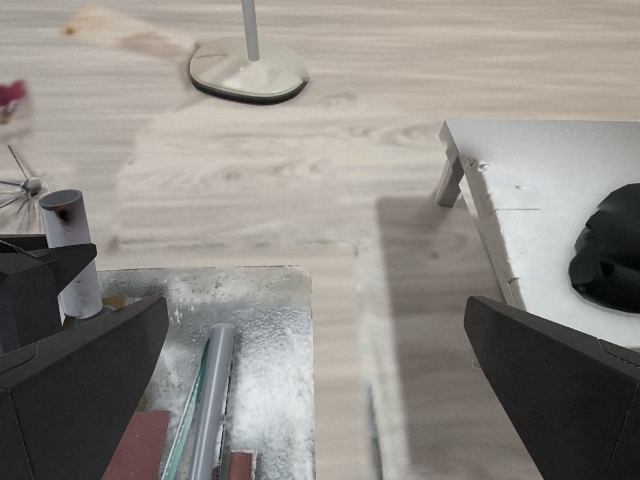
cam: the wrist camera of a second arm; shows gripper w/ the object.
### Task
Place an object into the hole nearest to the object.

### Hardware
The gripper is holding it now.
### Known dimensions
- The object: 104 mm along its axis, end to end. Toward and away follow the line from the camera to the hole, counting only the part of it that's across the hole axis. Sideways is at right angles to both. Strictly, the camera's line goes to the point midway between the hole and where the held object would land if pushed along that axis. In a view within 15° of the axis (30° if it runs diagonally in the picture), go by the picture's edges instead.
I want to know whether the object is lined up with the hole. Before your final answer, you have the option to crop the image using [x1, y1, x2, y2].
[0, 180, 210, 390]
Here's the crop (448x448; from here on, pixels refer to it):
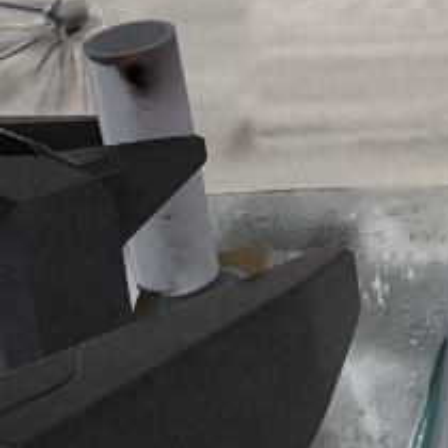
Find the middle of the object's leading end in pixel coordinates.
(178, 276)
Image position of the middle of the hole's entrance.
(201, 292)
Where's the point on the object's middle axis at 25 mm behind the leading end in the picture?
(167, 222)
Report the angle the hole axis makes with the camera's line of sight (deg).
60
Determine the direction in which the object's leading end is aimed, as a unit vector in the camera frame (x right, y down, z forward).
[-0.07, 0.92, 0.38]
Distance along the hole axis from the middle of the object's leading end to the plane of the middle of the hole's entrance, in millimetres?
1 mm
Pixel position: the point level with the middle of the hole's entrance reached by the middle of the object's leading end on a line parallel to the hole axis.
(178, 278)
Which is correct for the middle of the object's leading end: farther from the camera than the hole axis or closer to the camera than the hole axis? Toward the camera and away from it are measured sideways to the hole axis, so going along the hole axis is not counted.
farther
